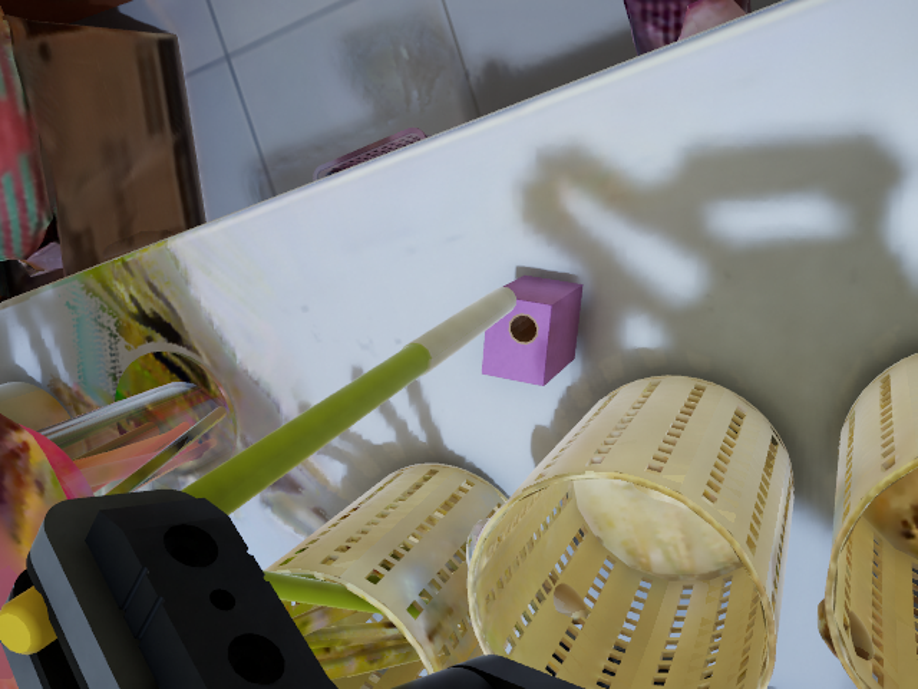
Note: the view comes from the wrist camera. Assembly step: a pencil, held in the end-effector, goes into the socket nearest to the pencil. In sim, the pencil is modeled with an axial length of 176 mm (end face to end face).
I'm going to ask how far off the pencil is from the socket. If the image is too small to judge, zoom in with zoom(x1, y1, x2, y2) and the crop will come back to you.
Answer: zoom(420, 180, 640, 400)
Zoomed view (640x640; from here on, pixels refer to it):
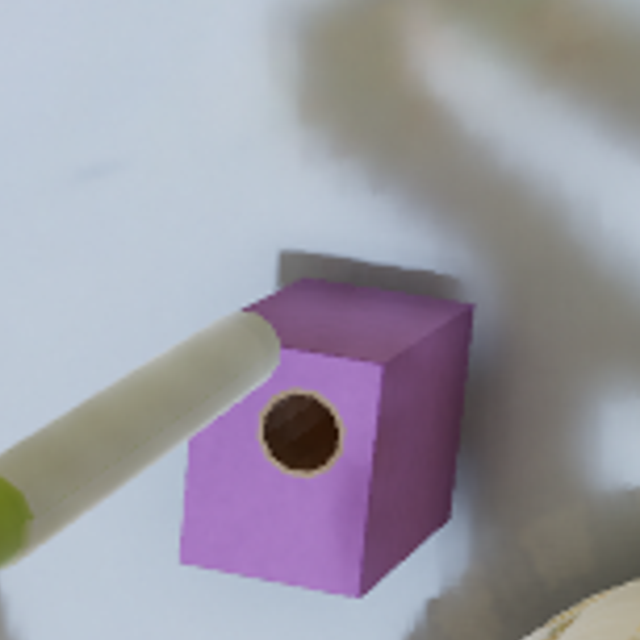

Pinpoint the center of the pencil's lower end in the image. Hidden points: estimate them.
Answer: (248, 344)

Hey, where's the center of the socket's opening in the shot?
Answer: (300, 433)

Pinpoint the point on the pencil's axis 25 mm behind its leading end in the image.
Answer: (158, 406)

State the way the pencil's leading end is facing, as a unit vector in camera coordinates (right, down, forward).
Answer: [0.36, -0.26, 0.90]

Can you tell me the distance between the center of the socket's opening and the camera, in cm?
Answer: 31.7 cm

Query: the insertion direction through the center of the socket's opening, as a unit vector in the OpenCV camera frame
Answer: [0.38, -0.23, 0.89]

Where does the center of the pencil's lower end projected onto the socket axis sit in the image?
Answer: (147, 536)

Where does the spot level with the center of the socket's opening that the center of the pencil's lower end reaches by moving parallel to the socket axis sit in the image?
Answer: (393, 264)

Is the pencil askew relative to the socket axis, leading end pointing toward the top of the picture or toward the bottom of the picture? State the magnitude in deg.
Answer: 1° up

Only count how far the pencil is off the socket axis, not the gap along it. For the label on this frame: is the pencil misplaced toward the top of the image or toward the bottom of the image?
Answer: Top

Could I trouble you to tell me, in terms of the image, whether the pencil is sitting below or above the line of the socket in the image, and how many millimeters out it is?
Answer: Above, 20.1 mm

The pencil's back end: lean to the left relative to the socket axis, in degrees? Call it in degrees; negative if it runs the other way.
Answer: -2

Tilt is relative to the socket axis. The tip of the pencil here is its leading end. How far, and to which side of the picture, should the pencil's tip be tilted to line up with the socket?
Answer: 2° to the right
